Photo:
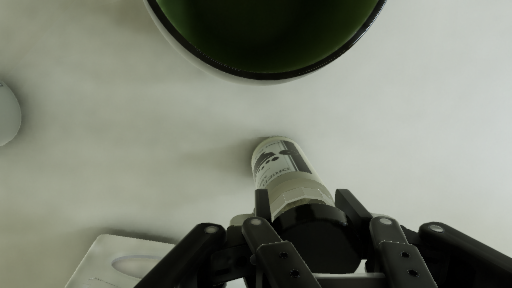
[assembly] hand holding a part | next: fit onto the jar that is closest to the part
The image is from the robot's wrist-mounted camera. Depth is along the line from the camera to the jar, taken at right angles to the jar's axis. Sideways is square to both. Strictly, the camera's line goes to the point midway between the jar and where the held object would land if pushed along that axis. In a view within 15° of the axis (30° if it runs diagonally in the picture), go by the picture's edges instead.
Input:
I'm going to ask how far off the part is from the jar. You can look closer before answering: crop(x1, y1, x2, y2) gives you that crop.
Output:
crop(250, 138, 400, 288)
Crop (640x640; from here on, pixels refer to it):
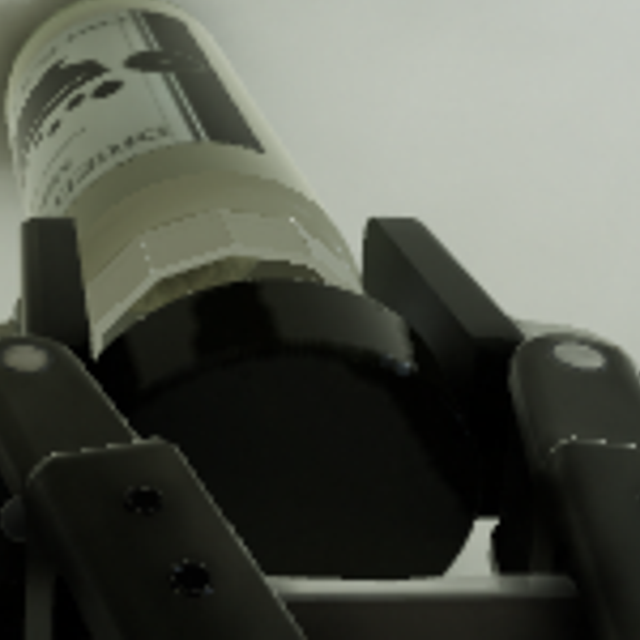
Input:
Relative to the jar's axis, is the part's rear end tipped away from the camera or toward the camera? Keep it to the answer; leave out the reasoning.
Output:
away
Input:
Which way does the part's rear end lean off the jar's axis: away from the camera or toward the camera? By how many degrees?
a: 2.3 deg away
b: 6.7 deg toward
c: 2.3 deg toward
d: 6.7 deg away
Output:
a
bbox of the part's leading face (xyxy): [64, 276, 447, 574]
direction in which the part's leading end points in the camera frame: [-0.02, -0.41, 0.91]
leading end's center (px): (256, 435)
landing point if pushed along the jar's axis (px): (234, 382)
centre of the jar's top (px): (231, 381)
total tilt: 5.7 deg
